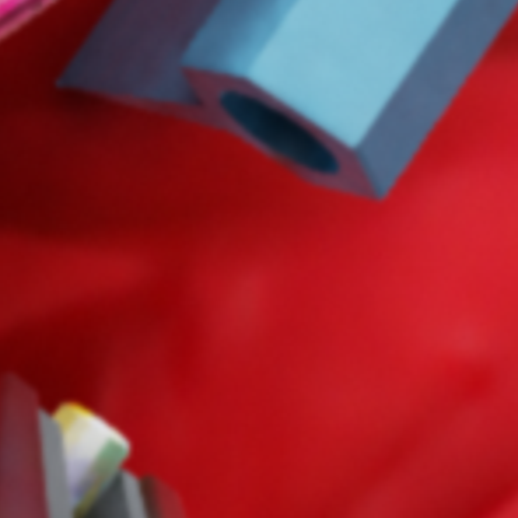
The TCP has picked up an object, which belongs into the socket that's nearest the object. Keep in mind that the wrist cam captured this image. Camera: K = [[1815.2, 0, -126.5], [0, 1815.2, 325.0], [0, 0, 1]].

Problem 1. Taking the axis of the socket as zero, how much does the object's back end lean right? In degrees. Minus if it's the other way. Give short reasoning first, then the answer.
Leading end at (100, 421)
10 mm back along its center line: (37, 510)
If it were straight, that would be at (38, 511)
The difference has a component of 1.6 px left
At about 10.99 px/mm, that's 1.6 / 10.99 = 0.1 mm
Its back end leans asin(0.1 / 10) = 1° that way, so its leading end points right
Answer: -1
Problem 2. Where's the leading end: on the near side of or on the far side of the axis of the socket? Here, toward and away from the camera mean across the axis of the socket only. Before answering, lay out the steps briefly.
Leading end at (100, 421), socket at (278, 132)
Gap along the axis ≈ 30.8 mm
Pushed straight in, it lands at (289, 148)
Its miss has a component of 7.5 px to the far side
Scale that way ≈ 2.74 px/mm
Offset = 7.5 / 2.74 = 2.7 mm
Answer: far side
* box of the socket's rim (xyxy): [219, 91, 339, 173]
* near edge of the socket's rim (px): (288, 117)
